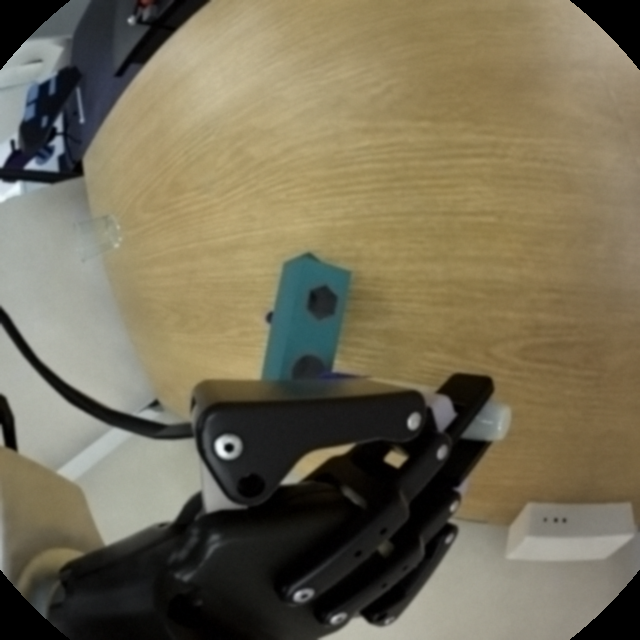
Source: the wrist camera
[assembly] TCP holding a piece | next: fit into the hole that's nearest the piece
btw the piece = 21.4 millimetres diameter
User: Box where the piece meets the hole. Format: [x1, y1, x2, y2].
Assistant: [290, 320, 390, 420]
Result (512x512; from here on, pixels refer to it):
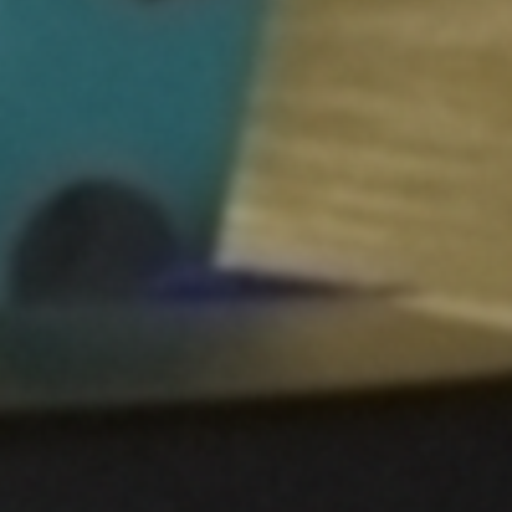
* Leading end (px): (177, 320)
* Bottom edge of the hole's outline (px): (96, 355)
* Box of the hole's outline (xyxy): [8, 178, 177, 355]
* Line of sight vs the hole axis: 28°
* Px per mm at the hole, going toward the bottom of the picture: 7.0
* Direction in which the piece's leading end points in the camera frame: [-0.54, 0.04, 0.84]
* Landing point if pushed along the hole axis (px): (172, 317)
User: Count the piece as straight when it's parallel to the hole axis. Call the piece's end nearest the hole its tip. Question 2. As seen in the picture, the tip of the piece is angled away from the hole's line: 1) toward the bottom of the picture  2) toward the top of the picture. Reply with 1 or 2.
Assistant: 1
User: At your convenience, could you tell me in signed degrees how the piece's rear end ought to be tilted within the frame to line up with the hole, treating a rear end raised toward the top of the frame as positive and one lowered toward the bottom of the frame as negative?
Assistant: -6°
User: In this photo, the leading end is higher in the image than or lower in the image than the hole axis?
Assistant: Lower
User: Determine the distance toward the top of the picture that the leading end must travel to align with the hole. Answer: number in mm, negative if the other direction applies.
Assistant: 8.6
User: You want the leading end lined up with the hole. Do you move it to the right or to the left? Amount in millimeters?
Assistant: Left, 11.7 mm
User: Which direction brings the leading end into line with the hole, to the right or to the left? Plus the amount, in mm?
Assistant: Left, 11.7 mm
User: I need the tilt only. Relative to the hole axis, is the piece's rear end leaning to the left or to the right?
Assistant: Right
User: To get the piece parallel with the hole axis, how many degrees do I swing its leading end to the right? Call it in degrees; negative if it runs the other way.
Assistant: 7
